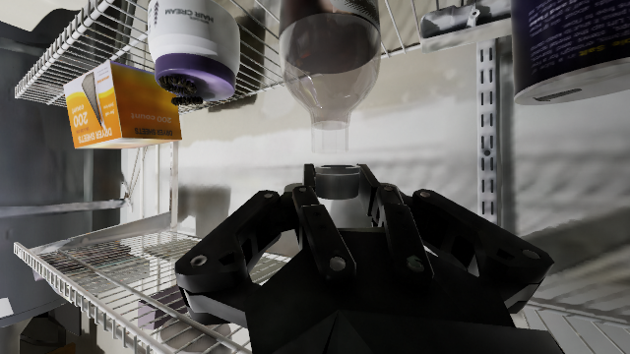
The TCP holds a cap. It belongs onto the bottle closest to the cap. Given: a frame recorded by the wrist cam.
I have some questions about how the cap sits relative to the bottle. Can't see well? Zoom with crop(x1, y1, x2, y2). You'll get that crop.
crop(280, 120, 380, 220)
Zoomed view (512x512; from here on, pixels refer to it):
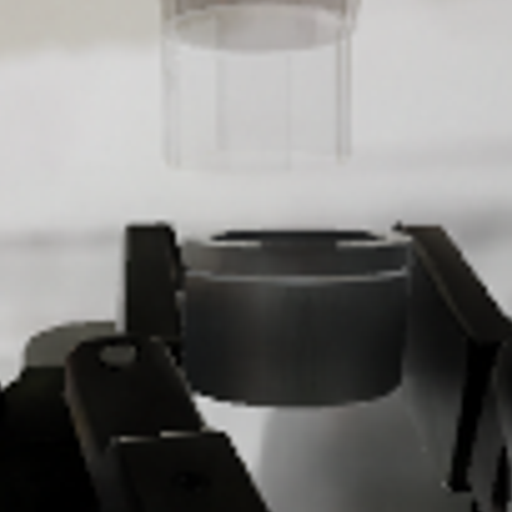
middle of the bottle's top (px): (256, 164)
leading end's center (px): (295, 236)
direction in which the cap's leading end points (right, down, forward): [-0.01, -0.99, -0.12]
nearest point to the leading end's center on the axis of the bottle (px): (256, 236)
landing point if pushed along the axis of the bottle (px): (295, 163)

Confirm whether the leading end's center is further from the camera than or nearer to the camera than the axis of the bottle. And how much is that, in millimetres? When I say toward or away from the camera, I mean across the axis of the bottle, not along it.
Can't tell exactly from this view: somewhere between 18.0 mm nearer and 4.0 mm further. I'd look again from closer, or from another side.

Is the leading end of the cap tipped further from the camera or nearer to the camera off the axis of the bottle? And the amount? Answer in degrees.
nearer, 8 degrees

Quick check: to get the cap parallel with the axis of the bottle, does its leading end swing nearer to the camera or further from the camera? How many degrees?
further, 8 degrees

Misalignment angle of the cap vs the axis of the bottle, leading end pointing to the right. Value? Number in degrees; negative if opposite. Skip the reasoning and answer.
0

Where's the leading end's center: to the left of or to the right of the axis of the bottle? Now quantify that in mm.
right, 5.2 mm
